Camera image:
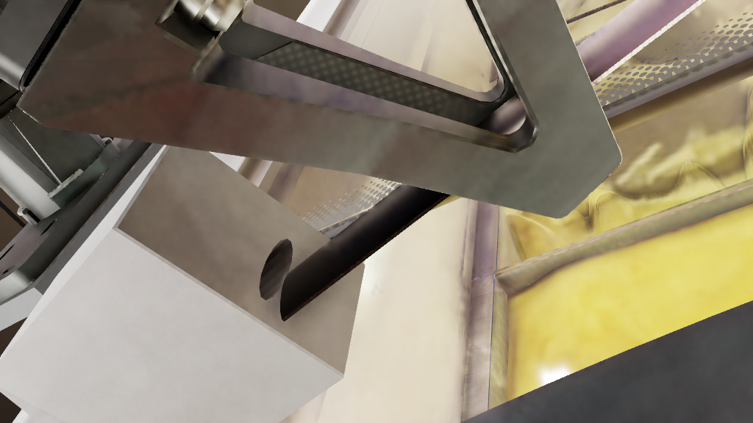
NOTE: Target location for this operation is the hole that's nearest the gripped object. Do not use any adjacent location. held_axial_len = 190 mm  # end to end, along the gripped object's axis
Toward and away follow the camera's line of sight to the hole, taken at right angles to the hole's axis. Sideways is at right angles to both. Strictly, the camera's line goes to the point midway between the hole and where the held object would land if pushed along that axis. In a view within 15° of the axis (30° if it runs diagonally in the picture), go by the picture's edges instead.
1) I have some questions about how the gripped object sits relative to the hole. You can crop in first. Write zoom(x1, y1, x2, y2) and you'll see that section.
zoom(160, 83, 500, 423)
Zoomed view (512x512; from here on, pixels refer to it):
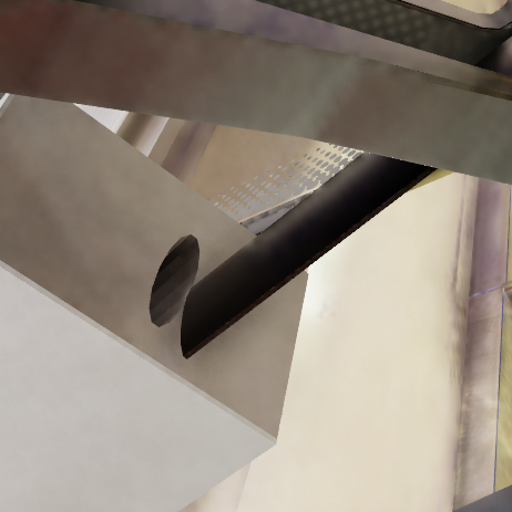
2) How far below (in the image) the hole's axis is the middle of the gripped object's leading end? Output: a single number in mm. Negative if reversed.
5.4
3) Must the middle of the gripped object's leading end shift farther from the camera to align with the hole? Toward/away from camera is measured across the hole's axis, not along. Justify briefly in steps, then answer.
Leading end at [191, 320], hole at [175, 278]
Gap along the axis ≈ 4.5 mm
Pushed straight in, it lands at [170, 337]
Its miss has a component of 42.7 px closer to the camera
Scale that way ≈ 5.13 px/mm
Offset = 42.7 / 5.13 = 8.3 mm
So: yes
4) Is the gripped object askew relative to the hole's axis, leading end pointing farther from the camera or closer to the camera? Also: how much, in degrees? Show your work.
Leading end at [191, 320]
30 mm back along its center line: [374, 177]
If it were straight, that would be at [349, 188]
The difference has a component of 34.8 px farther from the camera
At about 4.31 px/mm, that's 34.8 / 4.31 = 8.1 mm
Its tail end leans asin(8.1 / 30) = 16° that way, so its leading end points closer to the camera
So: closer, 16 degrees
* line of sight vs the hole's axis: 50 degrees
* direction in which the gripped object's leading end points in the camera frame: [-0.76, 0.59, 0.27]
